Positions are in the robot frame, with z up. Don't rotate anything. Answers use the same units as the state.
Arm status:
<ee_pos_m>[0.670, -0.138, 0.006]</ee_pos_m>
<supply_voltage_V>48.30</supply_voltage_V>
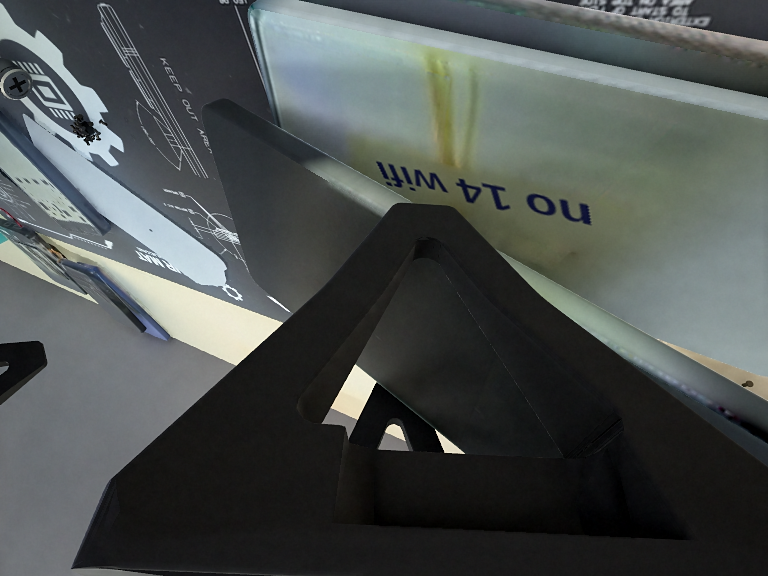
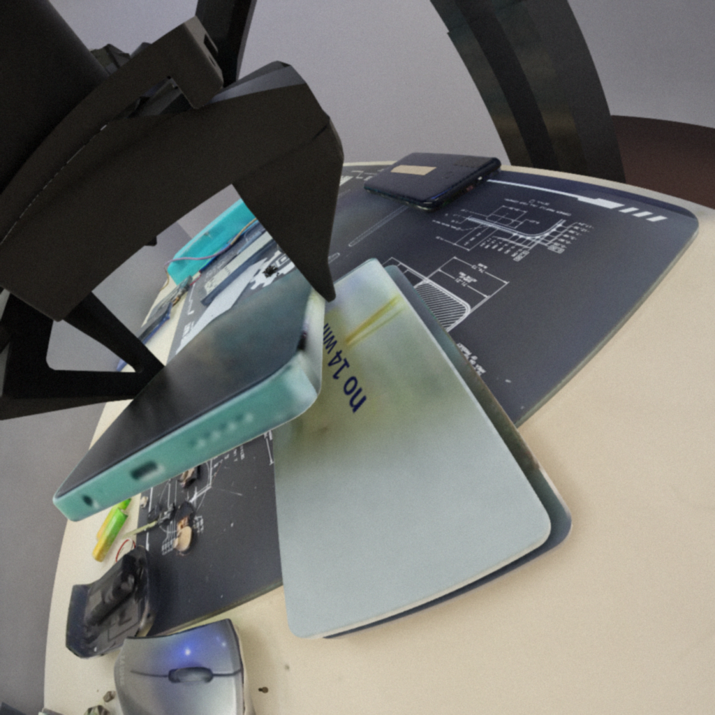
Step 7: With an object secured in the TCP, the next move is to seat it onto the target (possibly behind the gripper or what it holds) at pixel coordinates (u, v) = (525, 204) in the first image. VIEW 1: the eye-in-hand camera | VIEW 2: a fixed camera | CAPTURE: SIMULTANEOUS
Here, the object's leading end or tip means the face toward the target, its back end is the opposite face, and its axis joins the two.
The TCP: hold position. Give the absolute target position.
[0.670, -0.138, 0.006]

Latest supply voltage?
48.30 V
